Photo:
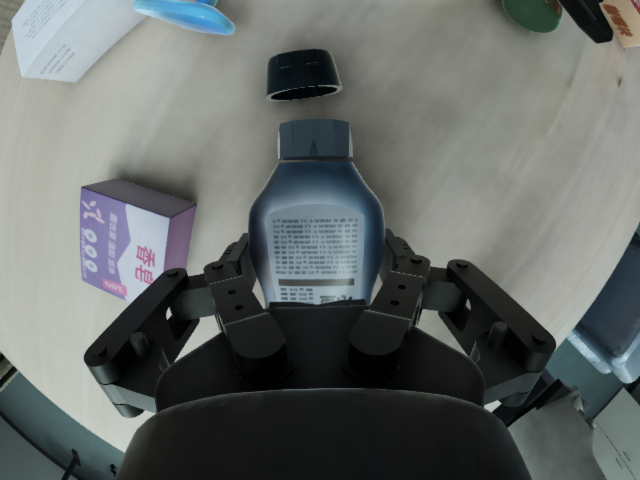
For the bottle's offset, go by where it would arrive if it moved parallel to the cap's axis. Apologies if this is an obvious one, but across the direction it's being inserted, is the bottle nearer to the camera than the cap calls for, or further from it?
nearer
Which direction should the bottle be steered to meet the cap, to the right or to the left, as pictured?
It should be steered to the left.
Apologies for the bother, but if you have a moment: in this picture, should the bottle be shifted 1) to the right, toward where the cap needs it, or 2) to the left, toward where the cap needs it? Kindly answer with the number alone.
2
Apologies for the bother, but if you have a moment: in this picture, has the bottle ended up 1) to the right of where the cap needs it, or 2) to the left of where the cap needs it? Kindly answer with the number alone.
1
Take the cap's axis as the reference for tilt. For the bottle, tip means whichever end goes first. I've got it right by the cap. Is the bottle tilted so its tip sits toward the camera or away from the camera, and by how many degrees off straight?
Tip away from the camera, 7°
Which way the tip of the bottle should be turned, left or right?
It should be turned to the left.
